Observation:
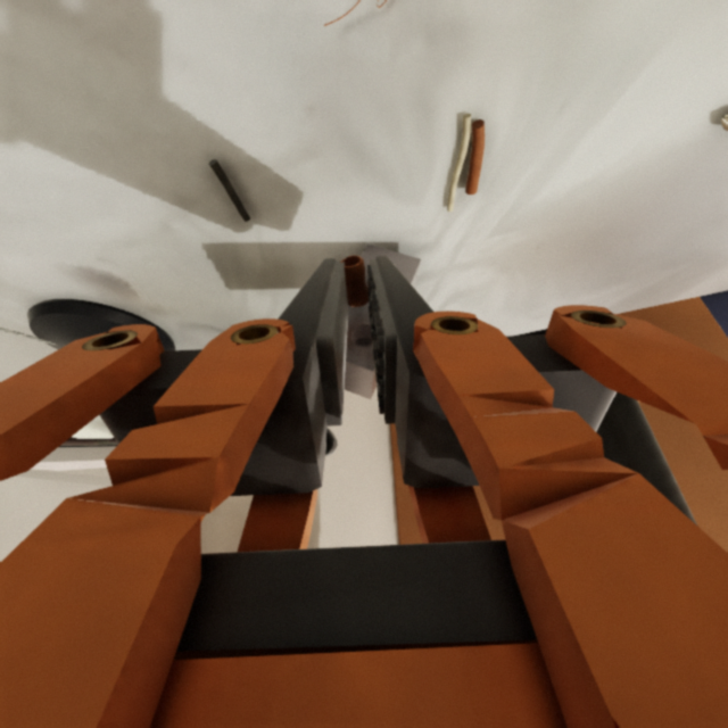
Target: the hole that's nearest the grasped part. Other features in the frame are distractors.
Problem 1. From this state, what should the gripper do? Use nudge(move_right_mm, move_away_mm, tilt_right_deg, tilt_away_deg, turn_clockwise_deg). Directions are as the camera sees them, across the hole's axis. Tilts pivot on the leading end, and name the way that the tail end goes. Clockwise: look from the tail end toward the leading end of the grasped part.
nudge(2.2, -9.1, 8, -13, 0)

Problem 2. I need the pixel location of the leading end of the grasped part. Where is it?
[359, 301]

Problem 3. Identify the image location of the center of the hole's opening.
[364, 335]

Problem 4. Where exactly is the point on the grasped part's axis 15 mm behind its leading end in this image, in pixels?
[352, 267]

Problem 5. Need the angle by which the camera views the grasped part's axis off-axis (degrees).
52°

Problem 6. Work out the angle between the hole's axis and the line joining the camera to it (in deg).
32°

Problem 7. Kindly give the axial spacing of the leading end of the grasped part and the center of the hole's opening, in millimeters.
10 mm

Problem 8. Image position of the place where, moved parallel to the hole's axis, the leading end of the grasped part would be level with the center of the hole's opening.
[359, 316]
